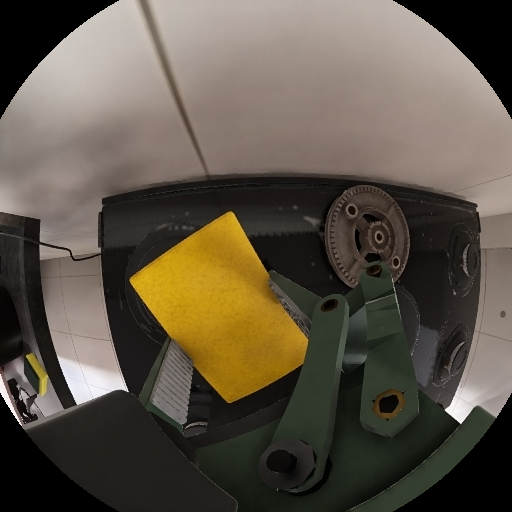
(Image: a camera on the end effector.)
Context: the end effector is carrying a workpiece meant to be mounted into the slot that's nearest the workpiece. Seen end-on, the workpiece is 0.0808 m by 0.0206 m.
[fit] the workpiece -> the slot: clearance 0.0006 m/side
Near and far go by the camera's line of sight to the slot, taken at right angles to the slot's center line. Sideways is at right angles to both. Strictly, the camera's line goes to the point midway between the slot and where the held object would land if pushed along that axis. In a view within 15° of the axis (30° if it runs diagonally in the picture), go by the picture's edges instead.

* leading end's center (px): (270, 375)
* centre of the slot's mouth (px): (280, 404)
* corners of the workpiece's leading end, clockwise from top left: (228, 389), (309, 342), (319, 354), (228, 405)
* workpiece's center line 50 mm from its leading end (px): (234, 329)
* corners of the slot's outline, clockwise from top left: (238, 416), (319, 371), (329, 384), (238, 433)
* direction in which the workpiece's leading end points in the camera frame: [0.52, 0.85, 0.12]
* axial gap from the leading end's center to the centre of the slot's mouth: 25 mm
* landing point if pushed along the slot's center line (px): (286, 393)
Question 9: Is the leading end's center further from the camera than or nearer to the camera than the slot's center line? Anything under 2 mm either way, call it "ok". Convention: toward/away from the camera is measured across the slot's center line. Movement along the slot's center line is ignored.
further
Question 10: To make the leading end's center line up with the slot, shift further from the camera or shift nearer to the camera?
nearer
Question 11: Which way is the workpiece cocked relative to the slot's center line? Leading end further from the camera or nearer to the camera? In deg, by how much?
further, 5°
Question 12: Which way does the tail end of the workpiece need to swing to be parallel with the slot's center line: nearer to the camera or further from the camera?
further
